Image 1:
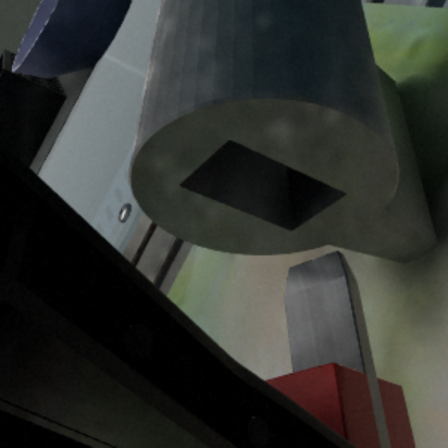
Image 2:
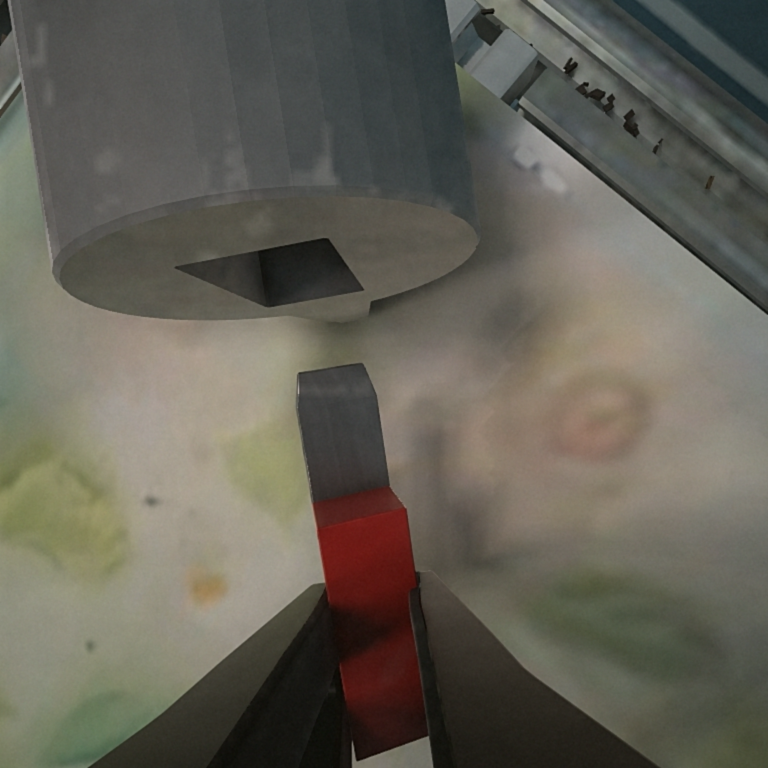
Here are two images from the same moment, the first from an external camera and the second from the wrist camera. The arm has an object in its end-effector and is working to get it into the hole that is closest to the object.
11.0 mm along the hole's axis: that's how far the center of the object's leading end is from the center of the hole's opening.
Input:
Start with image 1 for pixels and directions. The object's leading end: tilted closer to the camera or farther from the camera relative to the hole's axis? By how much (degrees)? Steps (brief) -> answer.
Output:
If it were straight, the object would be seen about 62° from end-on
It's seen about 68° from end-on
Its rear end leans 68 - 62 = 6° farther from the camera, so its leading end points closer to the camera
=> closer, 6°

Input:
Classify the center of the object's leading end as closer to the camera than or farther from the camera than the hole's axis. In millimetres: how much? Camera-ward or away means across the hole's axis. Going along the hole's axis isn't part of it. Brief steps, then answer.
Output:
Image 1: leading end at (315, 260), hole at (263, 189)
Image 2: leading end at (330, 367), hole at (290, 281)
Let g be the gap along the axis, d the offset away from image 1's camera, and s the offset to the right in image 1
s ≈ 8.2 mm
In image 1 it looks 11.9 mm out along the axis: 0.82 g + 0.57 d - 0.03 s = 11.9
In image 2 it looks 3.8 mm across the axis (right is positive): -0.55 d + 0.83 s = 3.8
Solving: g = 11.0 mm, d = 5.5 mm
=> farther, 5.5 mm

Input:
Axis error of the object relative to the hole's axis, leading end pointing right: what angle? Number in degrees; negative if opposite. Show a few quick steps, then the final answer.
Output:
Leading end at (315, 260)
20 mm back along its center line: (336, 390)
If it were straight, that would be at (326, 387)
The difference has a component of 10.0 px right
At about 6.89 px/mm, that's 10.0 / 6.89 = 1.5 mm
Its rear end leans asin(1.5 / 20) = 4° that way, so its leading end points left
=> -4

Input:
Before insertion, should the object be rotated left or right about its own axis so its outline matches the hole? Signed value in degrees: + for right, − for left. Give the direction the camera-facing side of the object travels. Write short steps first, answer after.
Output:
Across its leading end, its midline runs from (289, 269) to (342, 250)
Matched to the hole, that would run from (295, 271) to (336, 248)
So it's rolled about 18° right
=> -18

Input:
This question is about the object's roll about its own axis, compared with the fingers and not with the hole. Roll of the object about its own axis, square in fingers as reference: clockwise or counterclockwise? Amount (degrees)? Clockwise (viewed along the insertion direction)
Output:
clockwise, 13°

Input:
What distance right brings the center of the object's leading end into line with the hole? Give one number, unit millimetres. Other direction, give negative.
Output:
-8.2

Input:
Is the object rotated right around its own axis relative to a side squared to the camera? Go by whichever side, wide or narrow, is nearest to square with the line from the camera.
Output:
no
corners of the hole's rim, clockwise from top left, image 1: (178, 185), (229, 139), (347, 193), (291, 231)
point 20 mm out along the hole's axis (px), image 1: (266, 299)
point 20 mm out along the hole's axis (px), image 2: (315, 438)
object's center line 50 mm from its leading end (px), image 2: (378, 670)
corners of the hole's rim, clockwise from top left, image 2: (171, 267), (327, 237), (365, 290), (267, 307)
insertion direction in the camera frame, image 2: [-0.16, -0.99, -0.01]
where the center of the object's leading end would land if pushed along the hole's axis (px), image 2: (318, 294)
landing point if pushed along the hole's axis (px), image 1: (310, 204)

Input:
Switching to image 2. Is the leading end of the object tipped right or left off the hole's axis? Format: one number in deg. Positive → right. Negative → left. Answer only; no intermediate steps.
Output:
0

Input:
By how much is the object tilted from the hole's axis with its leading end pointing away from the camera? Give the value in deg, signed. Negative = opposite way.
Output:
-7

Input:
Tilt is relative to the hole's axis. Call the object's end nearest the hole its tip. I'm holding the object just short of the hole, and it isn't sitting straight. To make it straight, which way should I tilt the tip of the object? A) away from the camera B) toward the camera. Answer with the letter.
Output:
A
